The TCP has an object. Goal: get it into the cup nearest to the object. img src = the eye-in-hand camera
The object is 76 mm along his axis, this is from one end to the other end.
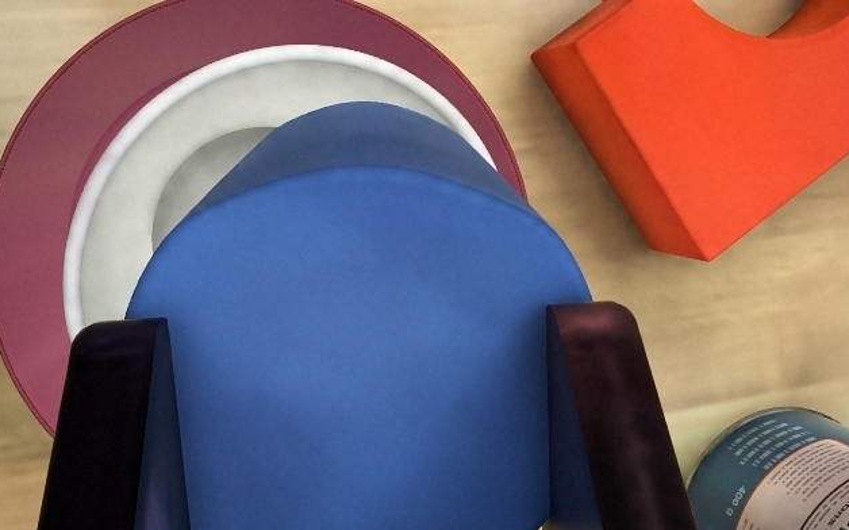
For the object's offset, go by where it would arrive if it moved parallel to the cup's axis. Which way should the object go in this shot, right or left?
It should go left.
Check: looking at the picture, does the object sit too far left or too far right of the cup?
Too far right
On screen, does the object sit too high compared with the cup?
Yes
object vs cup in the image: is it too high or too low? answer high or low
high
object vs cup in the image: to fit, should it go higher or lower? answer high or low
low
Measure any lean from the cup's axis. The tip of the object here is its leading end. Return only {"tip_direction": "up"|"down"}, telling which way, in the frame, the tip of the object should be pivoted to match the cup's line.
{"tip_direction": "down"}
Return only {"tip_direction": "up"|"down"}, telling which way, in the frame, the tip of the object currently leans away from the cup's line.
{"tip_direction": "up"}
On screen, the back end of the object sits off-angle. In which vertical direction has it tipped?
Down
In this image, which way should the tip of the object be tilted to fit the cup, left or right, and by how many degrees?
Left, 9 degrees
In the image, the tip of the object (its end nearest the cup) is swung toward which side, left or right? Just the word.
right
